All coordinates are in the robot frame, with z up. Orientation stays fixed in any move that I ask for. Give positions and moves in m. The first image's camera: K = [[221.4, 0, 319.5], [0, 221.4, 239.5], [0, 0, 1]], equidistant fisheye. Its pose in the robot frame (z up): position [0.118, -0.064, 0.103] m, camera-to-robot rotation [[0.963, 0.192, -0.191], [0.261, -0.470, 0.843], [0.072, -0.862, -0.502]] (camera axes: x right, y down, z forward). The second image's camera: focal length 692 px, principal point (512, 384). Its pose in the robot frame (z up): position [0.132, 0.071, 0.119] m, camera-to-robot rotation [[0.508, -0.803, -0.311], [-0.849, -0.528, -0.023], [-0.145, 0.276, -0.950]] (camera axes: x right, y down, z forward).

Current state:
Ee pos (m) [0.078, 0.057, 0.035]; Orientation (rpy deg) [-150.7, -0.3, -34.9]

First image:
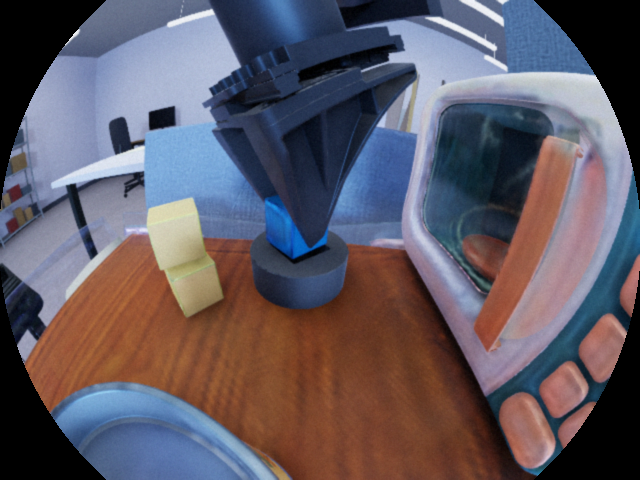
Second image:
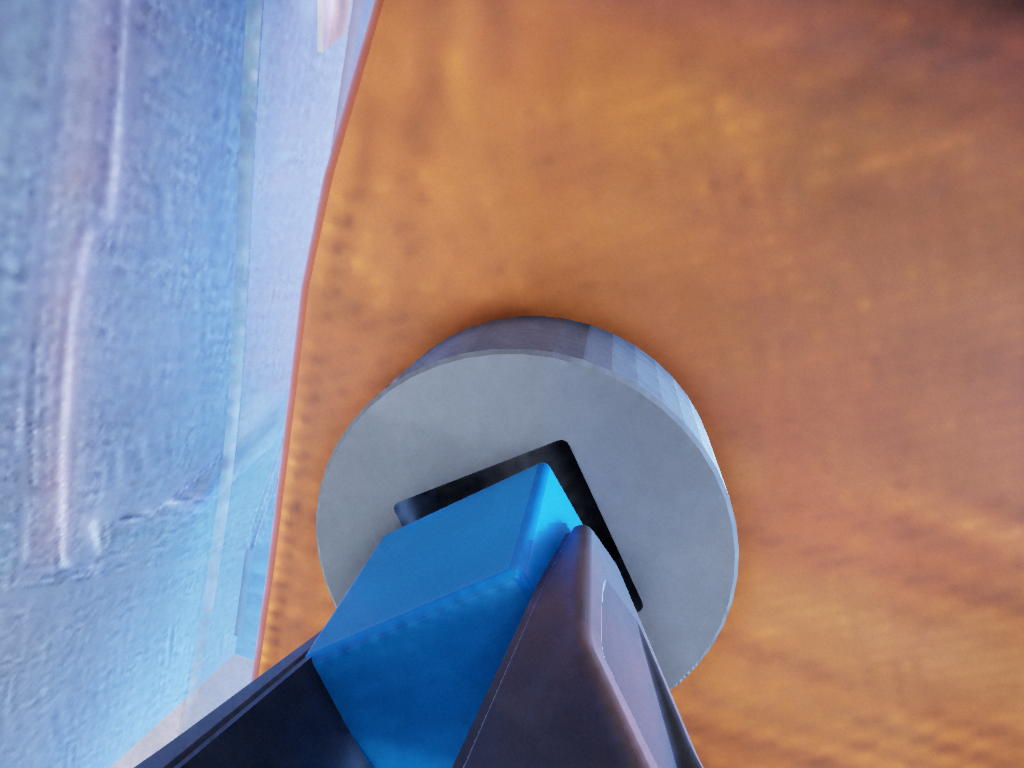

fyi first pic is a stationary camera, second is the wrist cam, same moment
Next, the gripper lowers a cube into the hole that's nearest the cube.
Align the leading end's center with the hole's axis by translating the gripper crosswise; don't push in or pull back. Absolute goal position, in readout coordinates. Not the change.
[0.080, 0.057, 0.035]
